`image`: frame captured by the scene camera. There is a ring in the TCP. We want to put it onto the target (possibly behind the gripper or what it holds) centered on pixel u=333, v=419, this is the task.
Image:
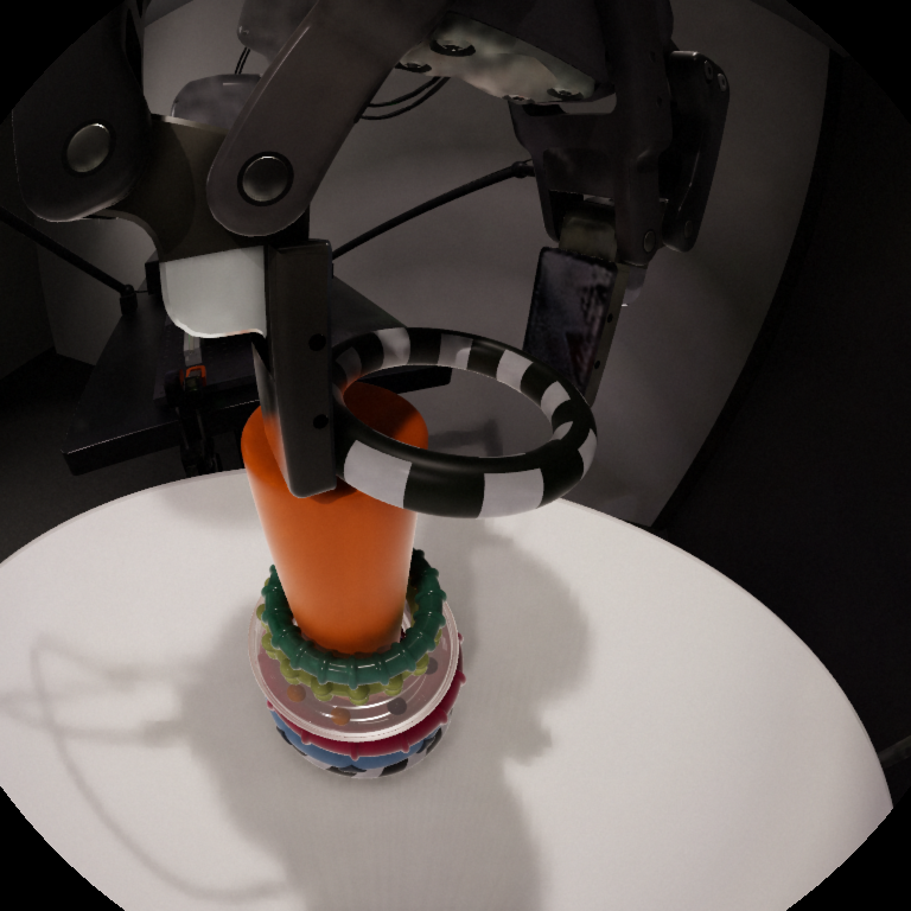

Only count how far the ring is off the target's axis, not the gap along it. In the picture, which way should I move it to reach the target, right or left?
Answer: left
